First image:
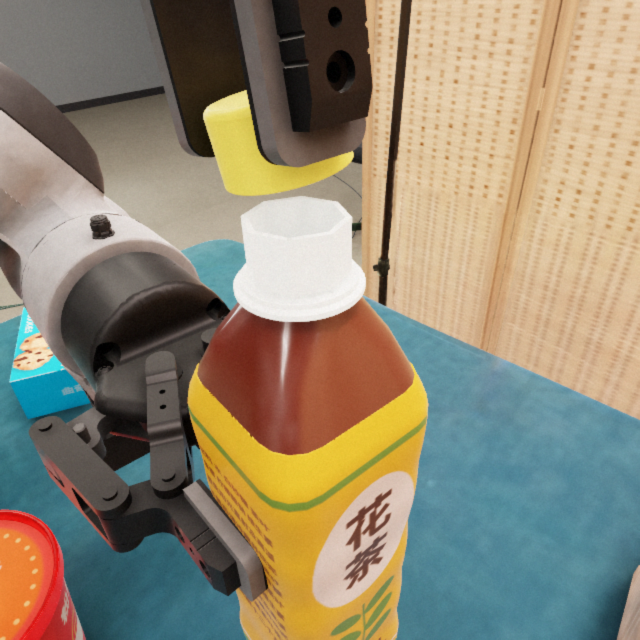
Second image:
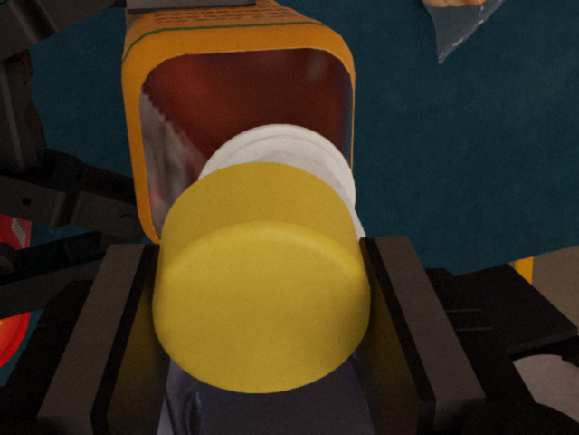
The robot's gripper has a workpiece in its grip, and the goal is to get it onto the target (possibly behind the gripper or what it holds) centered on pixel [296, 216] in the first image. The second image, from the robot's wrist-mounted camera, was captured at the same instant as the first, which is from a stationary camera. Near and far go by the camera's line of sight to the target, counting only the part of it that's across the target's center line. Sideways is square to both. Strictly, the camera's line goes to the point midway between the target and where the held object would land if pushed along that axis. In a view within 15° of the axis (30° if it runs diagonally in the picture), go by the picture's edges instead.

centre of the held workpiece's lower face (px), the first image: (289, 170)
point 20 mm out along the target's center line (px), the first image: (290, 125)
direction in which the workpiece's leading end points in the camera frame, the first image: [0.22, 0.82, 0.53]
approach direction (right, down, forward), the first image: [0.03, 0.82, 0.56]
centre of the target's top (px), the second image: (295, 243)
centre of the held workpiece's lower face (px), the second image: (259, 247)
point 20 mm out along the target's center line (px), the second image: (326, 304)
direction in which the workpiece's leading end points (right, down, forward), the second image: [-0.07, -0.54, 0.84]
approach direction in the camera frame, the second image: [-0.22, -0.41, 0.88]
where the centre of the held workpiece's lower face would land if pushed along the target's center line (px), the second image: (251, 226)
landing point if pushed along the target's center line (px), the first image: (290, 202)
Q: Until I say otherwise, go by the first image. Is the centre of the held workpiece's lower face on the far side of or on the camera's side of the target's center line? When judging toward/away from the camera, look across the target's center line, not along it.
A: far side
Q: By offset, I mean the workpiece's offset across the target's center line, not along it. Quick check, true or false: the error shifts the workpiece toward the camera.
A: False
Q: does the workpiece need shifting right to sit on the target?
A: yes
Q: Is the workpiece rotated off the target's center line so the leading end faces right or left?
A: right
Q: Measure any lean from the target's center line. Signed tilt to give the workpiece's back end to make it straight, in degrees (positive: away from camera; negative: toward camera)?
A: -2.3°
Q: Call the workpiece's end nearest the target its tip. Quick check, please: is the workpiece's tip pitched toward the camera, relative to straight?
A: Yes
